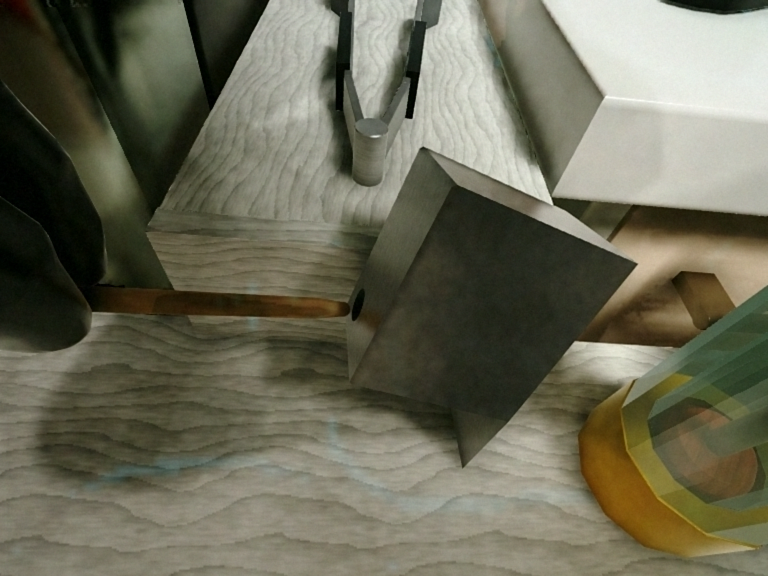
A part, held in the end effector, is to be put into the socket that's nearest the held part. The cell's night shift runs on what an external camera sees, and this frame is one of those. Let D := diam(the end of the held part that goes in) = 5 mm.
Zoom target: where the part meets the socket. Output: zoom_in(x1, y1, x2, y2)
zoom_in(230, 240, 390, 400)
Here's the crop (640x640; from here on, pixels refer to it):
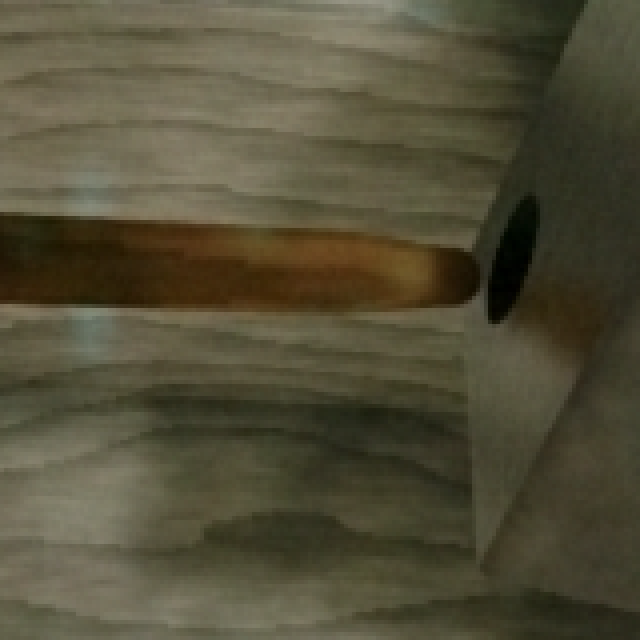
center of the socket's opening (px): (512, 258)
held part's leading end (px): (480, 278)
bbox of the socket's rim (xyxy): [486, 192, 539, 325]
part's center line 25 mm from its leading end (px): (43, 260)
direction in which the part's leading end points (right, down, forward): [0.92, 0.06, 0.39]
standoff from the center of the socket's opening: 0.8 mm
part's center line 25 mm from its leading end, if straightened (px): (63, 154)
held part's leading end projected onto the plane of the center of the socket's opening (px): (492, 282)
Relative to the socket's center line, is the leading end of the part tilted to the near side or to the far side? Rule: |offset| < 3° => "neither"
far side
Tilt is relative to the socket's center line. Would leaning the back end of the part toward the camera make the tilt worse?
Yes
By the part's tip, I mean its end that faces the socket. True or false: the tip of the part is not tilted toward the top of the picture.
False
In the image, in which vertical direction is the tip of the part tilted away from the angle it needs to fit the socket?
Up
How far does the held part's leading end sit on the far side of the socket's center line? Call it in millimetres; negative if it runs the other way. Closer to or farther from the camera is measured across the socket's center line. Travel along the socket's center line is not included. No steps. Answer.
2.8
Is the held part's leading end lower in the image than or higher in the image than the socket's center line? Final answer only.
lower
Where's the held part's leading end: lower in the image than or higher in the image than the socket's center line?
lower
